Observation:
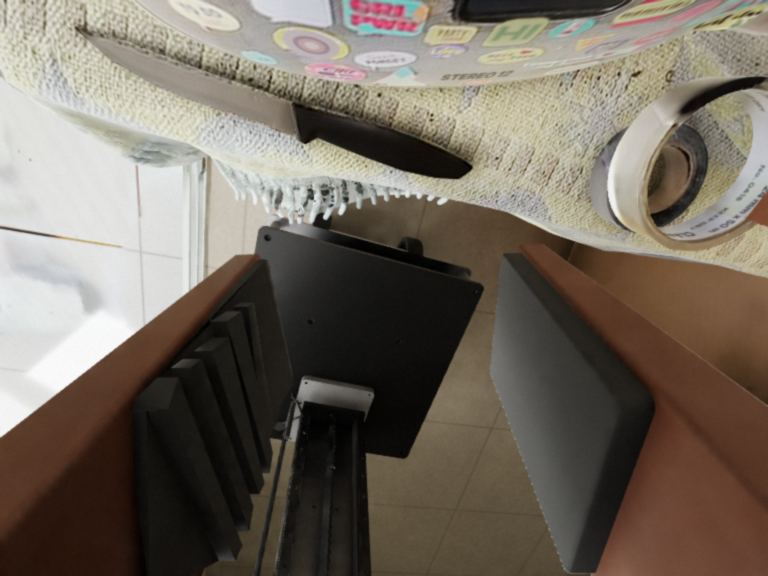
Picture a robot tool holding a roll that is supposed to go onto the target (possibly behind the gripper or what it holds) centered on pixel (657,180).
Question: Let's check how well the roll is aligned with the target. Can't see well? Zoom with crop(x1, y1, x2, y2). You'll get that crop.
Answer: crop(488, 50, 768, 330)
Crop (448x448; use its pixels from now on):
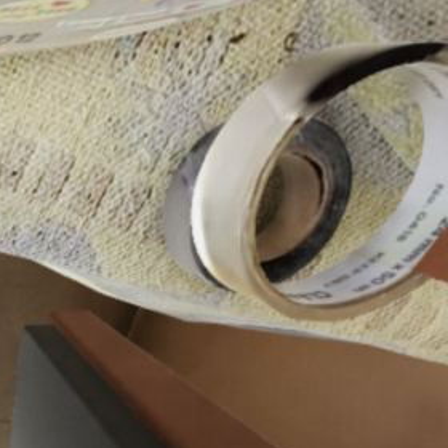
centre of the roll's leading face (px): (312,180)
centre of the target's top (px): (271,209)
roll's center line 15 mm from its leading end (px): (345,187)
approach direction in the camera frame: [-0.08, -0.42, 0.90]
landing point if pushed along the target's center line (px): (288,177)
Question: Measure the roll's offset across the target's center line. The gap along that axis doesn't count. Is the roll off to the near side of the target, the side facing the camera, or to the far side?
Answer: far
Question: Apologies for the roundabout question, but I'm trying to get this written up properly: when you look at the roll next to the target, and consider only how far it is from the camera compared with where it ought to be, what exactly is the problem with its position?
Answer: It's too far from the camera
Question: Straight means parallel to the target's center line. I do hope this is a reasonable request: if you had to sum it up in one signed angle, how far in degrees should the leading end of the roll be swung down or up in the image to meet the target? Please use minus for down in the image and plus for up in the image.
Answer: -3°
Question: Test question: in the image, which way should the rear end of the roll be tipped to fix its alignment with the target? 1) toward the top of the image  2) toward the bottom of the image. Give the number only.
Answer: 1
